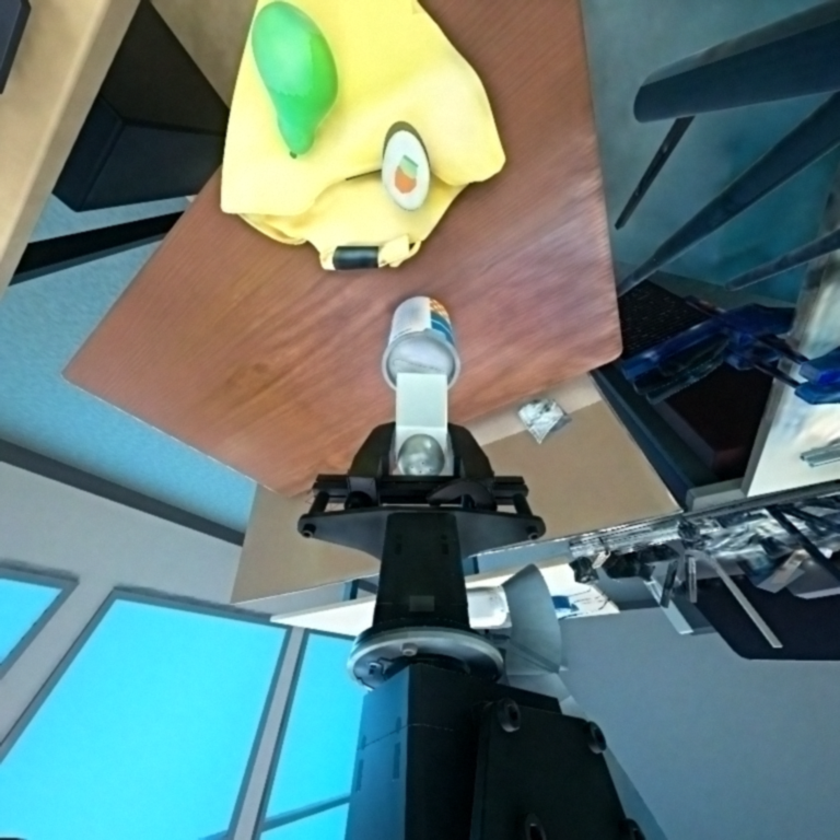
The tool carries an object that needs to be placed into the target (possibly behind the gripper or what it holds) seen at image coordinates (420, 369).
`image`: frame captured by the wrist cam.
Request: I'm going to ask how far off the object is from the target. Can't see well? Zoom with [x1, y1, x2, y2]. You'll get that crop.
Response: [270, 310, 530, 570]
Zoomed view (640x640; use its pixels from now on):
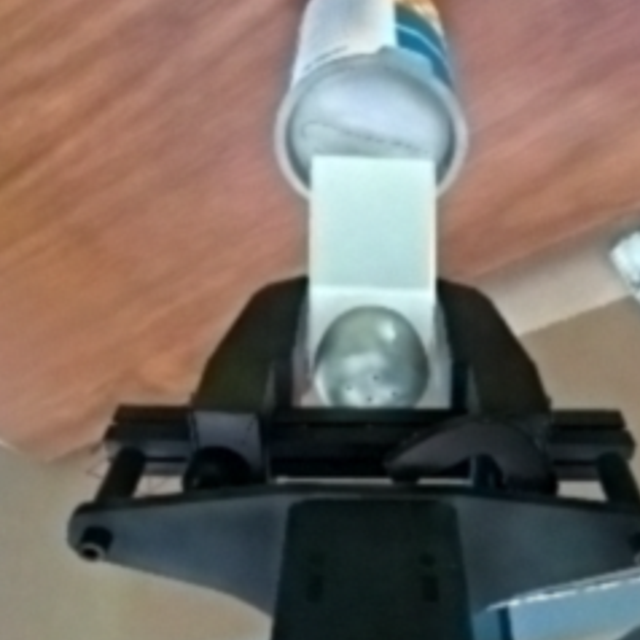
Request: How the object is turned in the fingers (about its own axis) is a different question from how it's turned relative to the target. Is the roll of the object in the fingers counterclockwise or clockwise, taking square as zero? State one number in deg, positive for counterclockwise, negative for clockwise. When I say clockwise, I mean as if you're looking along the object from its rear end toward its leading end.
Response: -2
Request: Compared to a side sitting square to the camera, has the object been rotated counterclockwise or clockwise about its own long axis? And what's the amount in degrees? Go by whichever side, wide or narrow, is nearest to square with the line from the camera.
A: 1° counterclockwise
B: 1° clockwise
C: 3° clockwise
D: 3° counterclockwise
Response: C
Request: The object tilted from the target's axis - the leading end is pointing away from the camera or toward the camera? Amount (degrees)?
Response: 7° away
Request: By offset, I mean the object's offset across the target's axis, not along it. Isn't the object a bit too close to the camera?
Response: Yes
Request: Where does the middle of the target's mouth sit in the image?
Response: [370, 147]
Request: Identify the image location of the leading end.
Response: [370, 210]
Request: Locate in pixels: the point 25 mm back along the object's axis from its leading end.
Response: [370, 260]
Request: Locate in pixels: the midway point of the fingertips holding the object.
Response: [370, 309]
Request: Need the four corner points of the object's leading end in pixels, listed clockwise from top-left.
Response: [312, 153], [435, 158], [422, 261], [312, 257]
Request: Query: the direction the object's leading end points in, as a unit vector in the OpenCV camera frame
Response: [0.00, -0.61, 0.79]
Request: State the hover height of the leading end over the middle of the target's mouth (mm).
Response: 38.3
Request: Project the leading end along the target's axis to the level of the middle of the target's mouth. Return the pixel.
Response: [371, 139]
